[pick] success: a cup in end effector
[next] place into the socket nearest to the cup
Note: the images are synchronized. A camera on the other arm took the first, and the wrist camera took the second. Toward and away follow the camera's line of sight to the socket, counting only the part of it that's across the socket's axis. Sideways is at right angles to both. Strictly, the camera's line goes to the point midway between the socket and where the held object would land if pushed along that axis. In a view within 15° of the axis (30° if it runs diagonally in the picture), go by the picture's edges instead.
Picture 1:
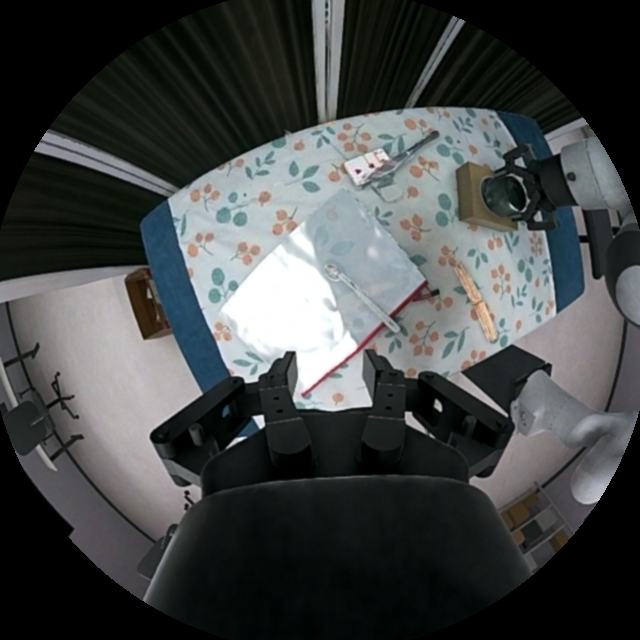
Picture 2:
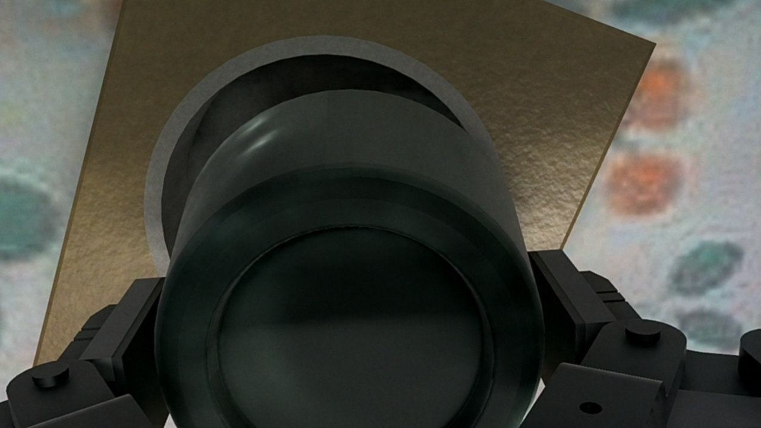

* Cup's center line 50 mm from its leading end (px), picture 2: x=351, y=363
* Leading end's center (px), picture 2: x=351, y=261
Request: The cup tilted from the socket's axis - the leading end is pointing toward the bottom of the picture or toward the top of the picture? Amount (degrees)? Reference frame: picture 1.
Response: Up, 1.2°
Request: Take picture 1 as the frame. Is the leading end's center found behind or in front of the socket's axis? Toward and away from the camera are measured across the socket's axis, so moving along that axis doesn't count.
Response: In front
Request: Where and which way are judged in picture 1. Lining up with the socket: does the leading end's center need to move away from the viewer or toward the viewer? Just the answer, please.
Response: Away
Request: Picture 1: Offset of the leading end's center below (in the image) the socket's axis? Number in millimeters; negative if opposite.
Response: 5
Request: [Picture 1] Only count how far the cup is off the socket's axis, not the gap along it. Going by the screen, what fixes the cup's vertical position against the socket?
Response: Bring it higher
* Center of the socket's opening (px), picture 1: x=495, y=196
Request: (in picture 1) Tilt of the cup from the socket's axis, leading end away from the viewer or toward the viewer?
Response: Toward
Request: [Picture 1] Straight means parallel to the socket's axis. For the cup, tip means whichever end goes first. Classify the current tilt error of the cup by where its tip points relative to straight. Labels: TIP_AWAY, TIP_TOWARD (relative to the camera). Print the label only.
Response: TIP_TOWARD
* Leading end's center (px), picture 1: x=498, y=198
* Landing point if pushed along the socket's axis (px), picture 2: x=351, y=243
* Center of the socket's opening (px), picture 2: x=326, y=220
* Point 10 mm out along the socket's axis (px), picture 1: x=499, y=195
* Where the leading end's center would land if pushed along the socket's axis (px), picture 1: x=495, y=199
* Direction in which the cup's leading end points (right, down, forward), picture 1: [-0.01, -0.23, 0.97]
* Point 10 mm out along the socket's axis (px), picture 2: x=324, y=234
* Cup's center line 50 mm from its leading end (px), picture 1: x=516, y=192
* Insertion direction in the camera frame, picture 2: [-0.02, -0.31, 0.95]
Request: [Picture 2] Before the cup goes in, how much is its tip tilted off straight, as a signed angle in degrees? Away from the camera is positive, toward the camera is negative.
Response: +1.8°
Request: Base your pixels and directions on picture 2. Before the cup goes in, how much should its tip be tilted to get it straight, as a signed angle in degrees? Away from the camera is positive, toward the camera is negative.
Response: -1.8°
